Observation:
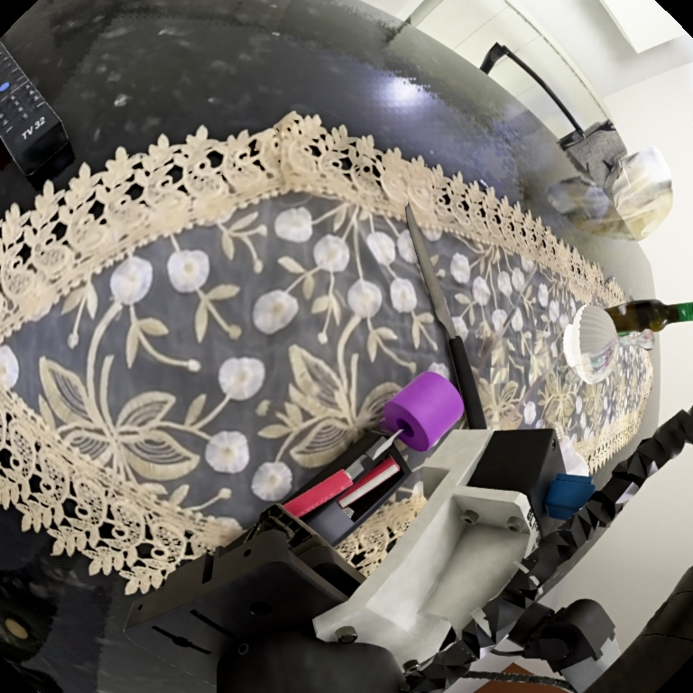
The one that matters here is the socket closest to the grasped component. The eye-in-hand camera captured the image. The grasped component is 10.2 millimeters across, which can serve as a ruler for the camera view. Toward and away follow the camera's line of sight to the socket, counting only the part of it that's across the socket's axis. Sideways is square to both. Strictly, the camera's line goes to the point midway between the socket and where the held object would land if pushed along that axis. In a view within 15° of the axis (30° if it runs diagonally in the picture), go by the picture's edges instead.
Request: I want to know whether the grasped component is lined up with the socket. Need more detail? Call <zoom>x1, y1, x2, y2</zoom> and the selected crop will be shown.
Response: <zoom>250, 400, 440, 590</zoom>
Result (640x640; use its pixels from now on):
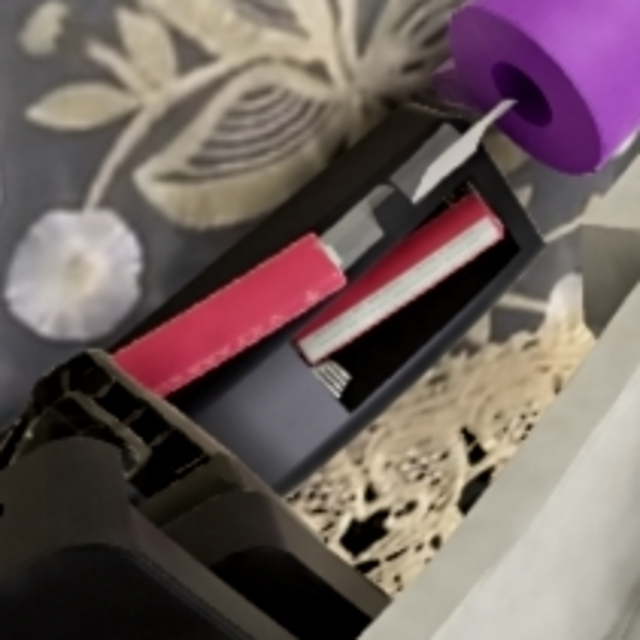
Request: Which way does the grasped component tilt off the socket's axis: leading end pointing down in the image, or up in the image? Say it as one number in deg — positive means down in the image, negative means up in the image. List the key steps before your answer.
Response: Leading end at [335, 253]
30 mm back along its center line: [184, 348]
If it were straight, that would be at [192, 365]
The difference has a component of 18.9 px up in the image
At about 6.11 px/mm, that's 18.9 / 6.11 = 3.1 mm
Its tail end leans asin(3.1 / 30) = 6° that way, so its leading end points down in the image
Answer: +6
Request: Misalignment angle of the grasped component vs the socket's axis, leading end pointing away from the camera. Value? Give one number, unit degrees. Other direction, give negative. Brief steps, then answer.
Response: If it were straight, the grasped component would be seen about 79° from end-on
It's seen about 91° from end-on
Its tail end leans 91 - 79 = 12° farther from the camera, so its leading end points closer to the camera
Answer: -12
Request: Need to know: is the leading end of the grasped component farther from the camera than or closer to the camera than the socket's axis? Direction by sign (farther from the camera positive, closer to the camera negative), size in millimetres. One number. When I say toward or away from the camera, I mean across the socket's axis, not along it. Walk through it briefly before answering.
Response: Leading end at [335, 253], socket at [521, 94]
Gap along the axis ≈ 44.8 mm
Pushed straight in, it lands at [525, 92]
Its miss has a component of 4.0 px closer to the camera
Scale that way ≈ 2.29 px/mm
Offset = 4.0 / 2.29 = 1.7 mm
Answer: -1.7
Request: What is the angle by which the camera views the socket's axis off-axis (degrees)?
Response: 66
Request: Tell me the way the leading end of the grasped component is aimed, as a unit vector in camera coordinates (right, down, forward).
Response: [0.83, -0.52, 0.19]
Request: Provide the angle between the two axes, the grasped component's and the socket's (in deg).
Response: 14
